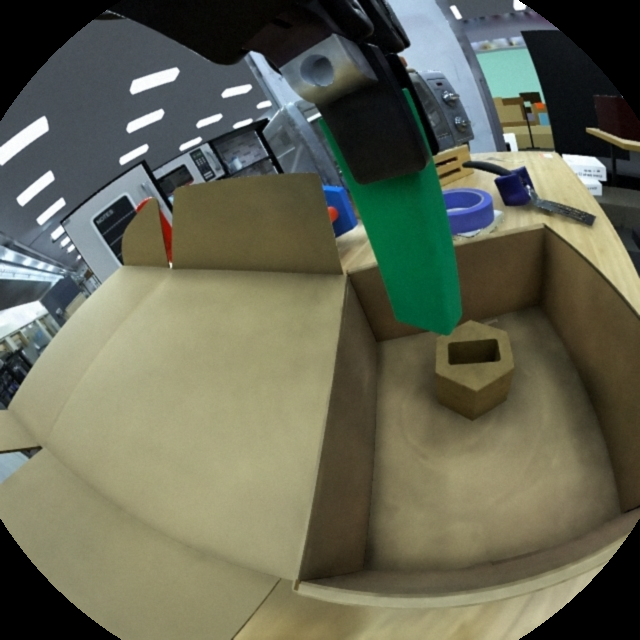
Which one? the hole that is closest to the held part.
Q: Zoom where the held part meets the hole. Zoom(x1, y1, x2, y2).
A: zoom(240, 160, 520, 440)
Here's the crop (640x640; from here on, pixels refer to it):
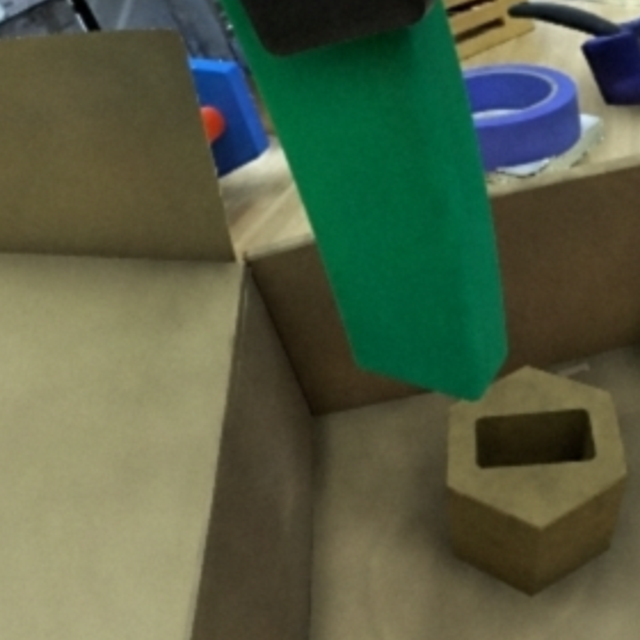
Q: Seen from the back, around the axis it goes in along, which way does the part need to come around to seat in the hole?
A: Counterclockwise
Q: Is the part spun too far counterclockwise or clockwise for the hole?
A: Clockwise
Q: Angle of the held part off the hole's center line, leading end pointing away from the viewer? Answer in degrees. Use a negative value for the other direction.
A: 0
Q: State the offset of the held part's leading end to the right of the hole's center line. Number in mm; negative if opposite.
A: -21.6
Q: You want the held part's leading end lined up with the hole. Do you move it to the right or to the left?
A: Right
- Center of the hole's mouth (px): x=534, y=437
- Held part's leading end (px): x=430, y=359
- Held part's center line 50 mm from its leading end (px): x=370, y=118
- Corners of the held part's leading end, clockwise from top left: x=390, y=321, x=510, y=351, x=477, y=405, x=352, y=366
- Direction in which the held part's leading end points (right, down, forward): [0.40, 0.73, 0.56]
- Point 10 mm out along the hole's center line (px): x=534, y=409
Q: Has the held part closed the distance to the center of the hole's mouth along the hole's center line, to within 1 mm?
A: No
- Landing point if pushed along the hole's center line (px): x=447, y=463
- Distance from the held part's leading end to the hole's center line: 22.2 mm
